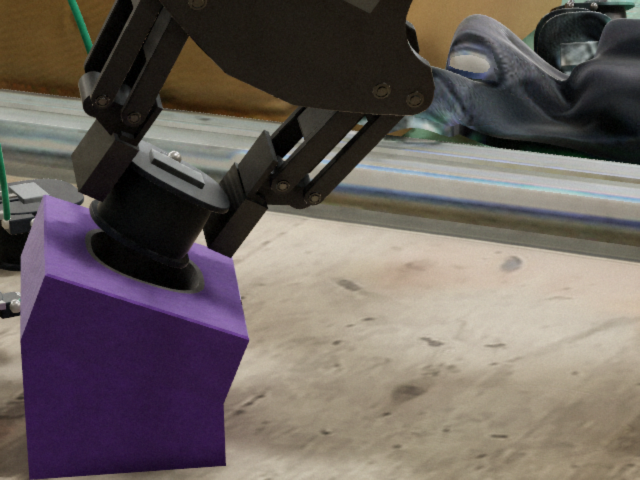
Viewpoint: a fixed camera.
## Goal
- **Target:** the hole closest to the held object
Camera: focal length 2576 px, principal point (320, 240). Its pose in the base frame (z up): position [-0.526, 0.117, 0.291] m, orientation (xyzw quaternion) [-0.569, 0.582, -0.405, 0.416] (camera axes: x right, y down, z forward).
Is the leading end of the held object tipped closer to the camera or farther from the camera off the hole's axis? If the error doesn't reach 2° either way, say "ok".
closer
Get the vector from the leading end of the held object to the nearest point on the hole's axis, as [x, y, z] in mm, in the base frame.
[-1.7, -4.0, -1.7]
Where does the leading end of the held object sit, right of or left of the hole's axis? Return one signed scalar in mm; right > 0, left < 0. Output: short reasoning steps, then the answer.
Leading end at (137, 236), hole at (144, 260)
Gap along the axis ≈ 5.5 mm
Pushed straight in, it lands at (130, 253)
Its miss has a component of 15.7 px left
Scale that way ≈ 3.56 px/mm
Offset = 15.7 / 3.56 = 4.4 mm
Final answer: -4.4
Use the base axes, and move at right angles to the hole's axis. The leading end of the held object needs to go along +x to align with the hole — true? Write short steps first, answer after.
Move right ≈ 4.4 mm, along [-0.06, -0.92, -0.38]
Move farther from the camera ≈ -1.4 mm, along [1.00, -0.06, -0.02]
x: 4.4 × -0.06 + -1.4 × 1.0 = -1.7 mm
Final answer: no
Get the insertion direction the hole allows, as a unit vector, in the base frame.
[0.00, 0.38, -0.92]
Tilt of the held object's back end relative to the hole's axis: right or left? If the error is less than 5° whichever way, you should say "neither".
right
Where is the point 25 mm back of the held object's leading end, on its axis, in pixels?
(181, 161)
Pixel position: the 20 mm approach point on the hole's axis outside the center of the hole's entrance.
(169, 197)
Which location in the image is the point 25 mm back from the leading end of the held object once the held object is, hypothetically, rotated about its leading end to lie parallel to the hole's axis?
(168, 156)
